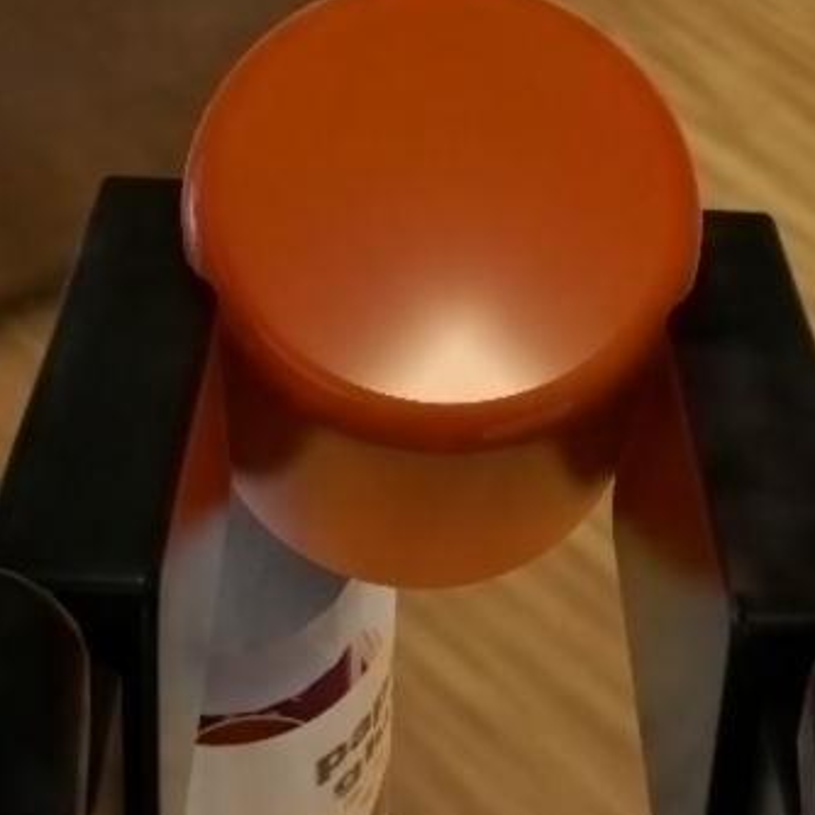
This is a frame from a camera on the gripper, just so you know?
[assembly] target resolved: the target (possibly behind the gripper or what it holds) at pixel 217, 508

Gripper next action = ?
Tilt the grasped component's upper end 10° away from the viewer, pivoting on its bottom. Shift the grasped component 13.3 mm to the left and 1.4 mm away from the viewer. Then slide it straight on.

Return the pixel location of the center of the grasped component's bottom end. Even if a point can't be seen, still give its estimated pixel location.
[420, 377]

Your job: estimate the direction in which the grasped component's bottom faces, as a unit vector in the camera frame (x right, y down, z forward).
[-0.07, 0.42, 0.91]

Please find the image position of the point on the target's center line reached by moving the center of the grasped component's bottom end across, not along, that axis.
[202, 363]

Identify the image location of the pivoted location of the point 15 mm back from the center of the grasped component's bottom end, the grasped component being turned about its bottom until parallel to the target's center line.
[428, 244]

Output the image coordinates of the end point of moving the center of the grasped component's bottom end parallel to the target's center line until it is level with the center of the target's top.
[410, 520]
